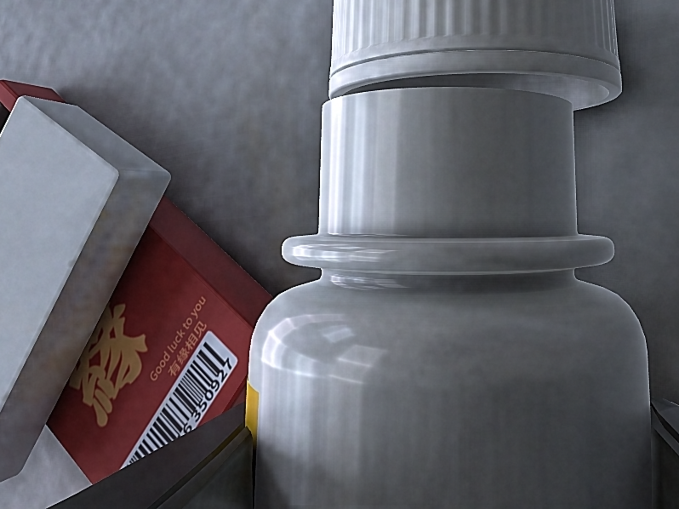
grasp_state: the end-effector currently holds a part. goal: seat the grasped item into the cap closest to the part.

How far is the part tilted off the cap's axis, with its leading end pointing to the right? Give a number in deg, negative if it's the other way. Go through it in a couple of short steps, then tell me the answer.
Leading end at (447, 110)
30 mm back along its center line: (448, 428)
If it were straight, that would be at (451, 428)
The difference has a component of 3.5 px to the left
At about 10.73 px/mm, that's 3.5 / 10.73 = 0.3 mm
Its rear end leans asin(0.3 / 30) = 1° that way, so its leading end points to the right
Final answer: 1

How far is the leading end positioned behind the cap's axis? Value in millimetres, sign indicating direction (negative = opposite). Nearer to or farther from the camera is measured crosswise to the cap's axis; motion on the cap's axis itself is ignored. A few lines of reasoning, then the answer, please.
Leading end at (447, 110), cap at (474, 99)
Gap along the axis ≈ 2.4 mm
Pushed straight in, it lands at (447, 86)
Its miss has a component of 13.5 px toward the viewer
Scale that way ≈ 1.61 px/mm
Offset = 13.5 / 1.61 = 8.4 mm
Final answer: -8.4

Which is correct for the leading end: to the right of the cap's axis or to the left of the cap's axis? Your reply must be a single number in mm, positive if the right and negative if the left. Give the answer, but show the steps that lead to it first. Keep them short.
Leading end at (447, 110), cap at (474, 99)
Gap along the axis ≈ 2.4 mm
Pushed straight in, it lands at (447, 86)
Its miss has a component of 26.9 px to the left
Scale that way ≈ 9.33 px/mm
Offset = 26.9 / 9.33 = 2.9 mm
Final answer: -2.9

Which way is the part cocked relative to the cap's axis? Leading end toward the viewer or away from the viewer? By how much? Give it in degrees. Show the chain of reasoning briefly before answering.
If it were straight, the part would be seen about 81° from end-on
It's seen about 81° from end-on
Its rear end leans 81 - 81 = 0°
Final answer: 0 degrees

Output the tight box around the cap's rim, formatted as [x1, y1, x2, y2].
[341, 73, 608, 117]

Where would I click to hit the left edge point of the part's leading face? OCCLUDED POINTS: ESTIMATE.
(324, 110)

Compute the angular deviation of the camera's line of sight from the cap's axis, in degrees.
81

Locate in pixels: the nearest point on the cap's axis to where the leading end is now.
(474, 120)
